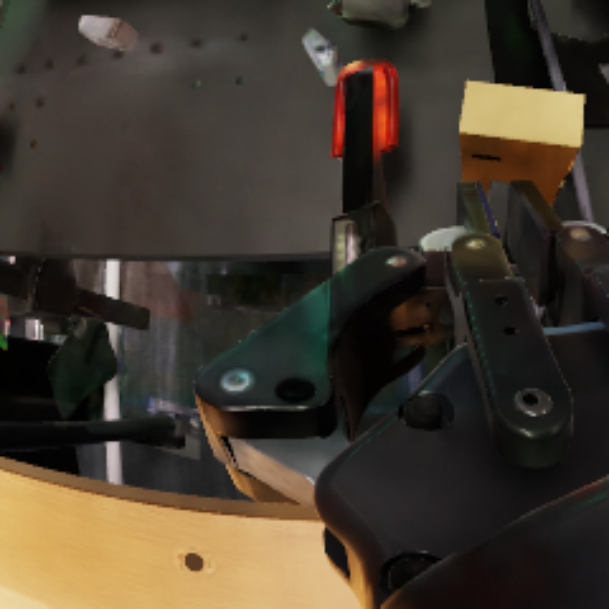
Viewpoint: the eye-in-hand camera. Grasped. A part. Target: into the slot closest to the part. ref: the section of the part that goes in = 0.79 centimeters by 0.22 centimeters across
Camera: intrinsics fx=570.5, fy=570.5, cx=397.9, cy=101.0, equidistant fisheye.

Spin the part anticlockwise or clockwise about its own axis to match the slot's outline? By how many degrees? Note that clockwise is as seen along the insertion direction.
Hard to tell from this view: somewhere between 13° clockwise and 35° anticlockwise. A closer look or another angle would help.
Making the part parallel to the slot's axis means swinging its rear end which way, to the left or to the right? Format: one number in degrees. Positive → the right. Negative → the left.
2
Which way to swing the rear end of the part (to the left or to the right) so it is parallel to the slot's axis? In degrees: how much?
2° right
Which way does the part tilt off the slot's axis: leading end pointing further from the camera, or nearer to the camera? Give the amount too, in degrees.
13° nearer
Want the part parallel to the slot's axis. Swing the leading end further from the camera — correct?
yes
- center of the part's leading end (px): [503, 181]
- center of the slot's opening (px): [486, 157]
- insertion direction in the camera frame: [0.19, -0.89, 0.41]
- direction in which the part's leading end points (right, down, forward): [0.20, -0.96, 0.18]
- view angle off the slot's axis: 70°
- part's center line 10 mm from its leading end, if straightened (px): [498, 212]
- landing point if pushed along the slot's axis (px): [505, 160]
